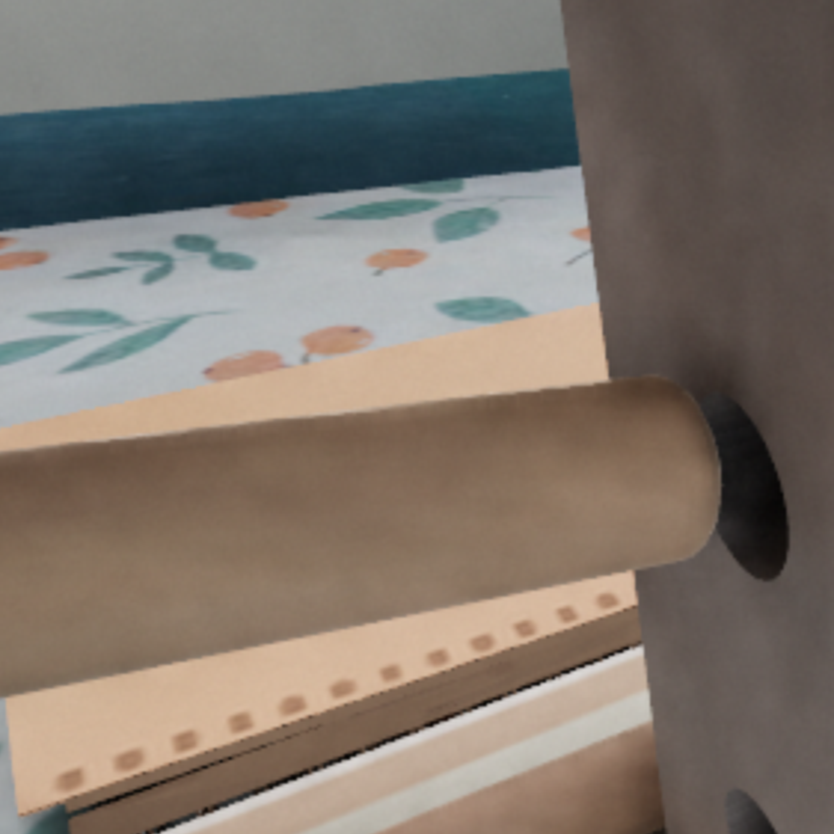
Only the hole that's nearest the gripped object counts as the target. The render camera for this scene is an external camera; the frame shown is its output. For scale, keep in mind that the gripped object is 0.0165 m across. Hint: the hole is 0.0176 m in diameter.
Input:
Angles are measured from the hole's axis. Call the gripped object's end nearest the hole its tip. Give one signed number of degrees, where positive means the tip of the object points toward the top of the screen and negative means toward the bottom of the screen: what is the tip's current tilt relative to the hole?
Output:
-7.0
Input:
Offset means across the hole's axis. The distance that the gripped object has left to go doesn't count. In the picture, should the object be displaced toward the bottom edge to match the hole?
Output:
Yes
